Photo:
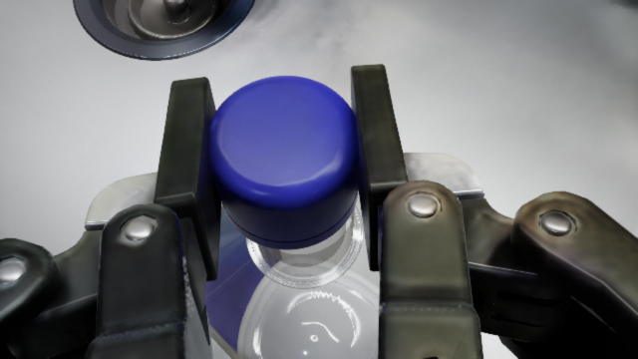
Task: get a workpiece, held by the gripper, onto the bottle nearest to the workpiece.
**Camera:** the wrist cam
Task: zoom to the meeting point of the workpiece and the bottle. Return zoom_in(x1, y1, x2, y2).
zoom_in(200, 90, 430, 320)
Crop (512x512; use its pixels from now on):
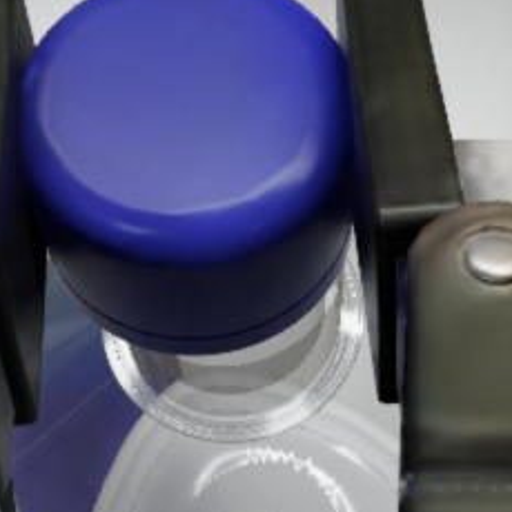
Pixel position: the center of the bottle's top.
(223, 248)
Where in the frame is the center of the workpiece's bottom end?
(199, 216)
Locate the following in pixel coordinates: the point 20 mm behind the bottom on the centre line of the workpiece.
(183, 106)
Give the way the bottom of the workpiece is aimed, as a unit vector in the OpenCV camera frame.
[0.03, 0.49, 0.87]
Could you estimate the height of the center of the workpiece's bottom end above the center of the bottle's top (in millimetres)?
8.9 mm
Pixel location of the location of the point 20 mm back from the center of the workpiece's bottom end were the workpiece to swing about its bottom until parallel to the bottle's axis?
(182, 127)
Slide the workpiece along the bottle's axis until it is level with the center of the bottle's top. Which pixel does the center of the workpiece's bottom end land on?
(206, 249)
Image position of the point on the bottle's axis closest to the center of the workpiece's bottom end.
(218, 216)
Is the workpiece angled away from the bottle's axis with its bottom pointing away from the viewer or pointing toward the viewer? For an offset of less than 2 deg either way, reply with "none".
toward
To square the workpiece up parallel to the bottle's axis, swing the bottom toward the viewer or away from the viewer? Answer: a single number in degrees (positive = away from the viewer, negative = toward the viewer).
+6
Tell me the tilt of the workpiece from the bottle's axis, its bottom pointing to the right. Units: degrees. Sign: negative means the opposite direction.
-1
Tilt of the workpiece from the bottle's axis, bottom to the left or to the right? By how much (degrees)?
left, 1 deg
